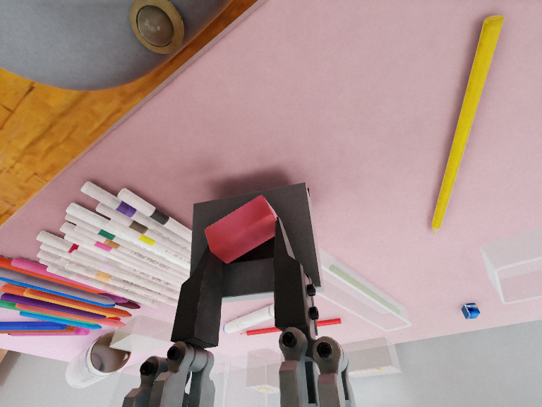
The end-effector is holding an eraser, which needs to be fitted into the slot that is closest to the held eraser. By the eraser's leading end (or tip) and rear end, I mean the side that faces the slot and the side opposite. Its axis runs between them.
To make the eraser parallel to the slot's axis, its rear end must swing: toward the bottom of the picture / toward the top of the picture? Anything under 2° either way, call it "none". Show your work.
Leading end at (251, 237)
20 mm back along its center line: (236, 222)
If it were straight, that would be at (239, 226)
The difference has a component of 4.9 px toward the top of the picture
At about 1.75 px/mm, that's 4.9 / 1.75 = 2.8 mm
Its rear end leans asin(2.8 / 20) = 8° that way, so its leading end points toward the bottom of the picture
So: Down
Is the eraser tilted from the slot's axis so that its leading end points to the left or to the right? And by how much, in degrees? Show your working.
Leading end at (251, 237)
20 mm back along its center line: (236, 222)
If it were straight, that would be at (239, 226)
The difference has a component of 4.3 px to the left
At about 1.75 px/mm, that's 4.3 / 1.75 = 2.5 mm
Its rear end leans asin(2.5 / 20) = 7° that way, so its leading end points to the right
So: Right, 7°
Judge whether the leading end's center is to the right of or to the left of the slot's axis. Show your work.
Leading end at (251, 237), slot at (250, 243)
Gap along the axis ≈ 6.7 mm
Pushed straight in, it lands at (255, 240)
Its miss has a component of 4.5 px to the right
Scale that way ≈ 1.53 px/mm
Offset = 4.5 / 1.53 = 2.9 mm
So: Right
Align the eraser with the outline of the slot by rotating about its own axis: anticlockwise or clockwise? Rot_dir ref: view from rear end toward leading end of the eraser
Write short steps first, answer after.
Across its leading end, its midline runs from (223, 254) to (279, 220)
Matched to the slot, that would run from (222, 243) to (282, 230)
So it's rolled about 22° anticlockwise
So: Clockwise
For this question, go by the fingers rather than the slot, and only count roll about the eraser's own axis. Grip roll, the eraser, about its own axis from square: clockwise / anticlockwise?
Anticlockwise
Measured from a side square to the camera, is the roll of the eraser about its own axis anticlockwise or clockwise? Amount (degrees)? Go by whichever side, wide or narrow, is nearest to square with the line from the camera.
Clockwise, 19°
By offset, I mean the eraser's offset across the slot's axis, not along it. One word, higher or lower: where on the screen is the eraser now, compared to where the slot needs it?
higher
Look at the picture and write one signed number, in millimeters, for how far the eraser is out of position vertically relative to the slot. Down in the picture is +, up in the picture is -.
-2.0 mm
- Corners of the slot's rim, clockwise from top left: (217, 233), (283, 222), (287, 255), (216, 265)
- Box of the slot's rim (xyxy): [216, 222, 287, 265]
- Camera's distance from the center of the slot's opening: 16.9 cm
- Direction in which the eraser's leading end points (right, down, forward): [0.37, 0.50, 0.78]
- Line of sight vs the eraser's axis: 36°
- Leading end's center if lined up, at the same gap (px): (246, 240)
